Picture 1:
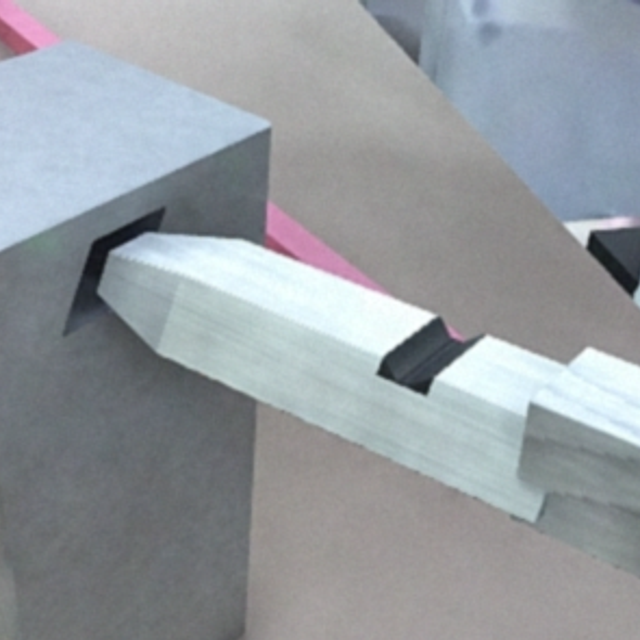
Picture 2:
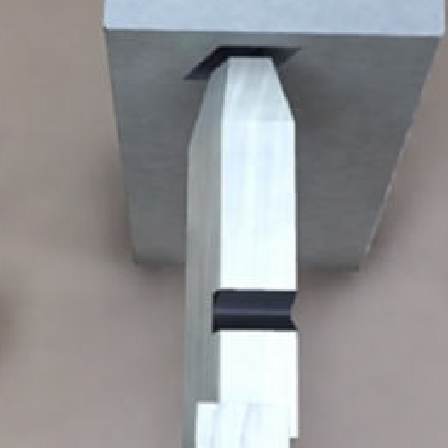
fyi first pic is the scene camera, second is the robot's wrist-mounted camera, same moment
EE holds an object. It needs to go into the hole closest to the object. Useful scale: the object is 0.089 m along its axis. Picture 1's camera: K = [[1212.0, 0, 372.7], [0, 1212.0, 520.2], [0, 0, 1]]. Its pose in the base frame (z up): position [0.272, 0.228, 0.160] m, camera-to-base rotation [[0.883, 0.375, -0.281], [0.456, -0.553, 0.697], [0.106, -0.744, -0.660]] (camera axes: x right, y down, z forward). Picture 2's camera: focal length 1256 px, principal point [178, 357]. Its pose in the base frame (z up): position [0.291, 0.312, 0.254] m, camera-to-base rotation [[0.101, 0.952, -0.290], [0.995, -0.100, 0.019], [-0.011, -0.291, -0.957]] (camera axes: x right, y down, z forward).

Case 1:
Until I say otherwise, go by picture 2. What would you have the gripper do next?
Tilt the object's tail end 3° away from the viewer, pivoting on its leading end. Shift the object 1.5 mm away from the viewer. Then push it straight in.
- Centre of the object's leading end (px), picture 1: [120, 262]
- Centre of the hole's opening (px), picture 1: [114, 270]
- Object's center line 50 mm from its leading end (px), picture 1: [496, 420]
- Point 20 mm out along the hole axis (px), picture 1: [248, 337]
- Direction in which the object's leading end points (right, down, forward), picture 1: [-0.83, -0.40, 0.40]
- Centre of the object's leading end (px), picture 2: [241, 64]
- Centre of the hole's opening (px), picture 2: [240, 64]
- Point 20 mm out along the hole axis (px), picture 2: [237, 186]
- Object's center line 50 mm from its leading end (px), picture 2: [239, 382]
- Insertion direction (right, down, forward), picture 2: [0.03, -0.96, 0.29]
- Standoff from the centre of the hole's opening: 0.9 mm
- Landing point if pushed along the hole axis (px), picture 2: [241, 59]
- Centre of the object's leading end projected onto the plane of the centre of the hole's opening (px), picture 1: [114, 259]
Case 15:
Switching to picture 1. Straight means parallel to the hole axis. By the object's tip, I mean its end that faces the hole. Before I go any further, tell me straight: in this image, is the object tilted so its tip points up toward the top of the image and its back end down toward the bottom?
No
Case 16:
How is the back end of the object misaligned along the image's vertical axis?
Tilted up
